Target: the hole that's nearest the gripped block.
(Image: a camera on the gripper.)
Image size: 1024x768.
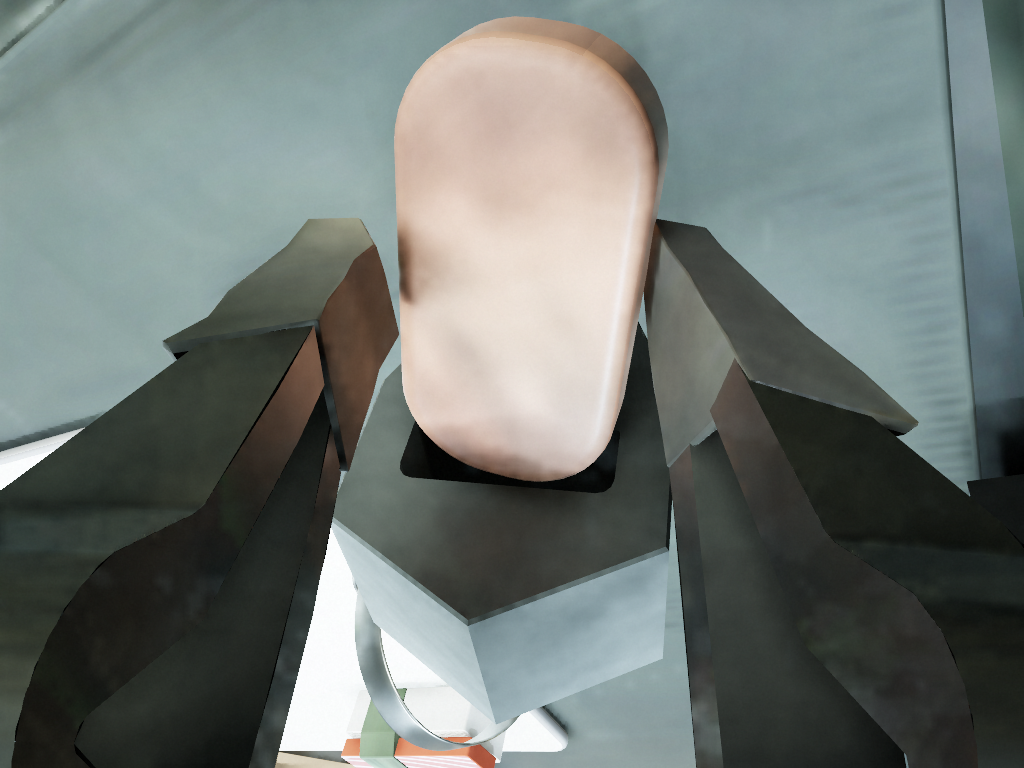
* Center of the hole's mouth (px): (508, 453)
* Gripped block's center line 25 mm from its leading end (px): (515, 334)
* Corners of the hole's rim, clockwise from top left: (416, 416), (620, 430), (612, 494), (395, 476)
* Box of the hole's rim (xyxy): [395, 416, 620, 494]
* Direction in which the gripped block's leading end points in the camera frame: [-0.06, 0.79, 0.61]
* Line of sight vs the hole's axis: 41 deg
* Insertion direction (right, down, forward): [0.10, 0.71, 0.70]
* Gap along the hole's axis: 1.6 mm
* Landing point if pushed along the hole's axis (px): (507, 465)
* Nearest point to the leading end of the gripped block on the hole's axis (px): (507, 446)
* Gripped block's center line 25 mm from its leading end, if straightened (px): (487, 347)
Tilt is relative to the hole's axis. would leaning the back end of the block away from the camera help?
no
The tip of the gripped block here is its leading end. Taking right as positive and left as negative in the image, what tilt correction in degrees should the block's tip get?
10°
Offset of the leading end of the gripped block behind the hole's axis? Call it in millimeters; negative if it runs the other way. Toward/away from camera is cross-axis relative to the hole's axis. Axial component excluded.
-2.6
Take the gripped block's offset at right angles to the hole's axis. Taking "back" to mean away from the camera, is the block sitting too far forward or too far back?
too far forward
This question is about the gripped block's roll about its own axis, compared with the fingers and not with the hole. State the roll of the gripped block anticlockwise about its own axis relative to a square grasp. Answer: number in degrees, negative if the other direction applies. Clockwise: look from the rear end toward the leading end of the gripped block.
-16
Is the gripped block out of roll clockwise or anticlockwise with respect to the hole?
Clockwise
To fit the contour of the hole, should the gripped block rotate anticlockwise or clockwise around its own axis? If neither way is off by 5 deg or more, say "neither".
Anticlockwise
